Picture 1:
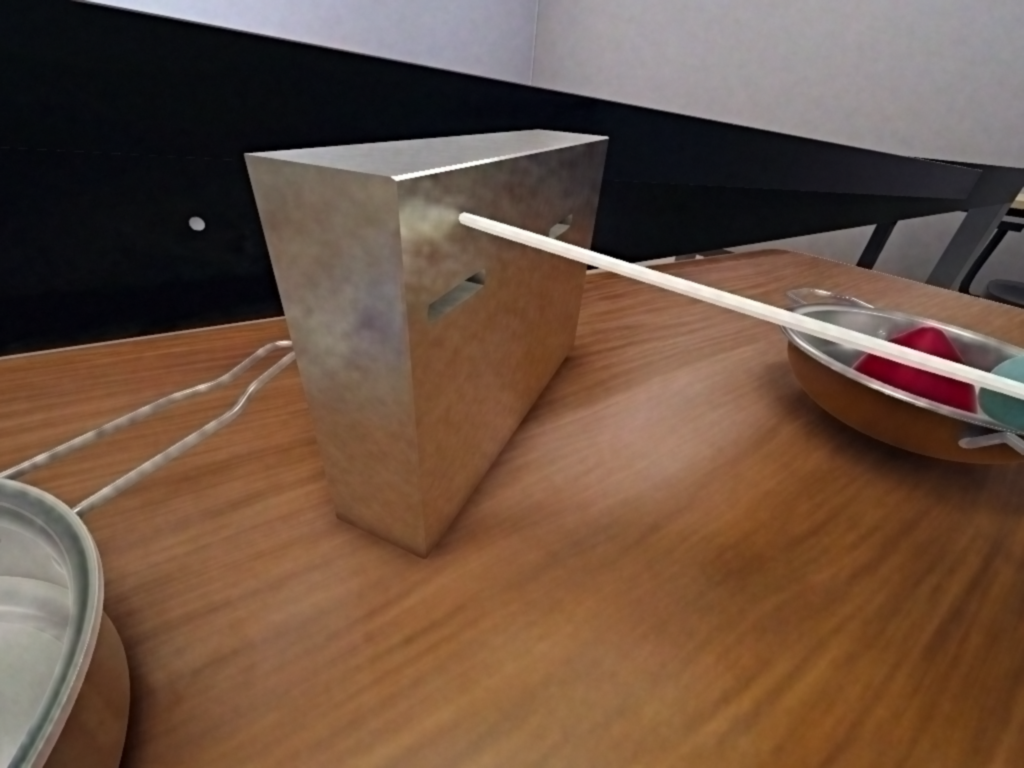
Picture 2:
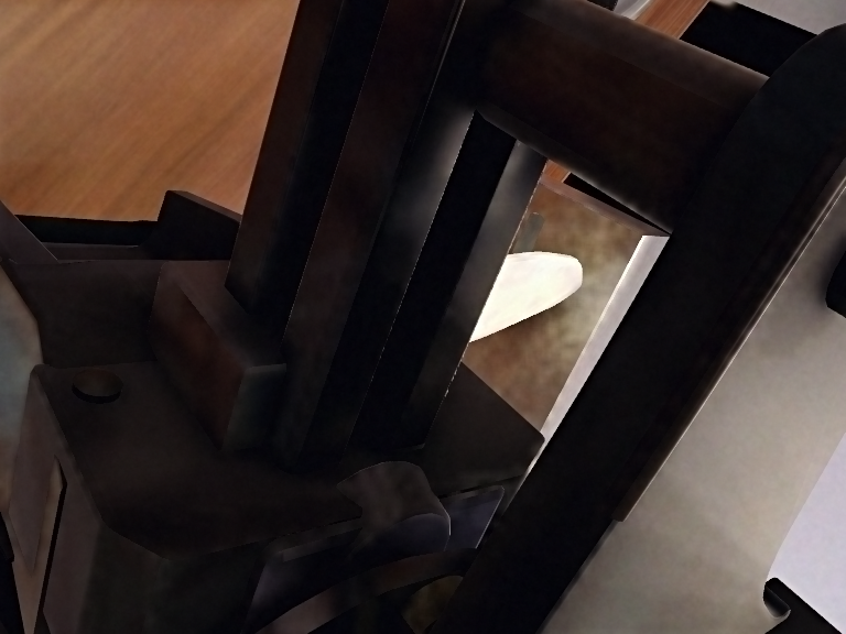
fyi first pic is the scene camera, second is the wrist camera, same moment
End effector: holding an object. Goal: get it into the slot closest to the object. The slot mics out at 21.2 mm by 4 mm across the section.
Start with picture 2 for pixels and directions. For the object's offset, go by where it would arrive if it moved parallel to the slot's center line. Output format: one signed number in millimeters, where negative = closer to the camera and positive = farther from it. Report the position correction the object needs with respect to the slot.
13
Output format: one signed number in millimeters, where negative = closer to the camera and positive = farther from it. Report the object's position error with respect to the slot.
-13
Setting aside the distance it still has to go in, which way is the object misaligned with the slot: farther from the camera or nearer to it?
Nearer
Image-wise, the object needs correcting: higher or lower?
Higher
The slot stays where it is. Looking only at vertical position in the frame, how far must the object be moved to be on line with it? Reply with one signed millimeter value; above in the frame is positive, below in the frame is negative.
+6 mm
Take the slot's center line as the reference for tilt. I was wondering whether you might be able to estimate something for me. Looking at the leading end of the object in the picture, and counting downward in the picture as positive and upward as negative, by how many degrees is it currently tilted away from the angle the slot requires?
-2°
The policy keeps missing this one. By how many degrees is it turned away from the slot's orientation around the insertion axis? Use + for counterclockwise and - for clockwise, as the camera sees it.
-19°
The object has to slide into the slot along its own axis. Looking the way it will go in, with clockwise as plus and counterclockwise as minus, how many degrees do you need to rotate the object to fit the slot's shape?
-19°
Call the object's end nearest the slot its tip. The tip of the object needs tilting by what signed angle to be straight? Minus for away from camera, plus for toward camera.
-12°
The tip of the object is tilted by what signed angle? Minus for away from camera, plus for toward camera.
+12°
